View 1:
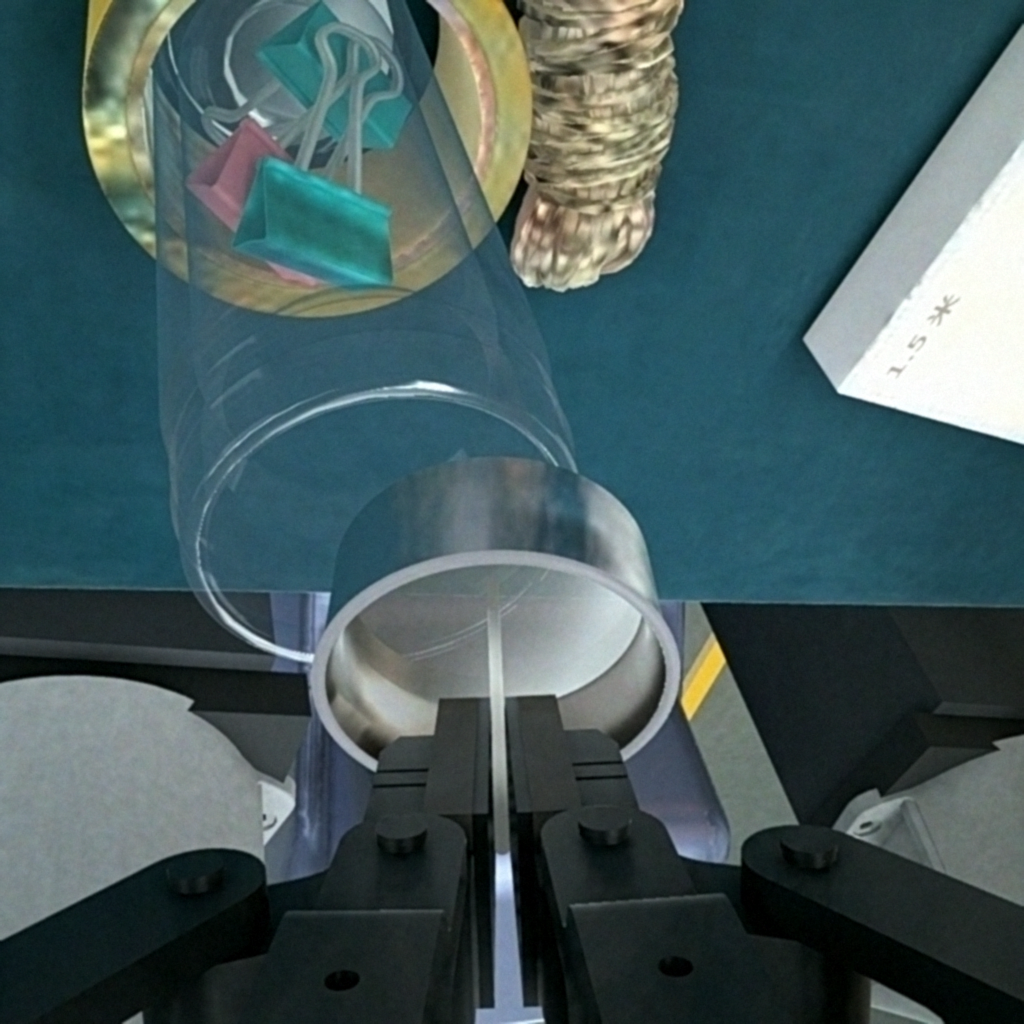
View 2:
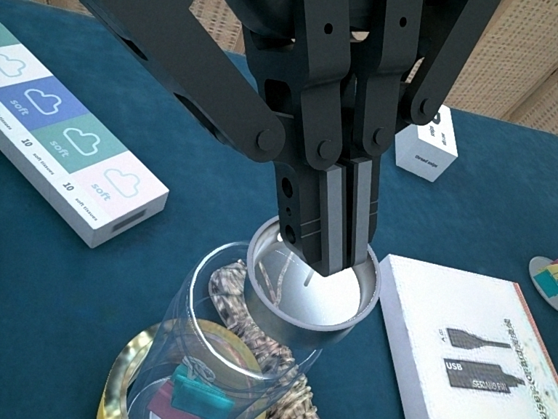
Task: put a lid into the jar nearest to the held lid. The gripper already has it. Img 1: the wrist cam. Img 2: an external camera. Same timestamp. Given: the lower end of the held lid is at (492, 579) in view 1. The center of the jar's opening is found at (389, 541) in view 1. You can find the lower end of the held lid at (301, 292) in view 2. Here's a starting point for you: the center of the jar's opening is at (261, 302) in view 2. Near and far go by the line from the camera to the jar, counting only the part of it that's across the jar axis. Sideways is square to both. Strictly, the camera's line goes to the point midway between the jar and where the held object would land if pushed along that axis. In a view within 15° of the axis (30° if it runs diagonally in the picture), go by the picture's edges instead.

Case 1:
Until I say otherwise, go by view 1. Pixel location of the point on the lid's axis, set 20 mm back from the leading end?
(496, 679)

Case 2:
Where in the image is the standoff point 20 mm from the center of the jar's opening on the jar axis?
(410, 642)

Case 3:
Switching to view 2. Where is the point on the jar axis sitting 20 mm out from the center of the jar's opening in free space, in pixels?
(280, 278)

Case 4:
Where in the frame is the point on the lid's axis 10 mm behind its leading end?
(307, 280)

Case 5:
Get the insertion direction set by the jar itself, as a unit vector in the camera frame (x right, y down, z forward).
[-0.38, 0.60, 0.70]

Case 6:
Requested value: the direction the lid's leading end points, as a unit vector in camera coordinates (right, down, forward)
[-0.19, 0.63, 0.76]

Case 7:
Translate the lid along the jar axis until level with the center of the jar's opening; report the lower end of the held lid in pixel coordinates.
(293, 301)

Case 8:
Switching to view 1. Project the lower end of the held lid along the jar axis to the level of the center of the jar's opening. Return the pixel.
(481, 542)

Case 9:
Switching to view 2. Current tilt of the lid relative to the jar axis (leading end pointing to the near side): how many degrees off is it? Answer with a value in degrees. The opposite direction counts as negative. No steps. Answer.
-7.5

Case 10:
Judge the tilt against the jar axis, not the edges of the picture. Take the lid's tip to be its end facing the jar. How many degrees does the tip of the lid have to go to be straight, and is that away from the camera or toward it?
7.5°, toward the camera

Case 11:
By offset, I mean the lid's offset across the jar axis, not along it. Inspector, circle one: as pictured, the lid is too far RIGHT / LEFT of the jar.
Right

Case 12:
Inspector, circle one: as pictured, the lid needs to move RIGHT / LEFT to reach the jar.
Left

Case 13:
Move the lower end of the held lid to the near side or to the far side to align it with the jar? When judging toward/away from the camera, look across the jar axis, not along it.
near side

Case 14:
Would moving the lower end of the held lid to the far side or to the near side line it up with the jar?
near side

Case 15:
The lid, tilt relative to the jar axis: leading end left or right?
right

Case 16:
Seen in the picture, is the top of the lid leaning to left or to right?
left
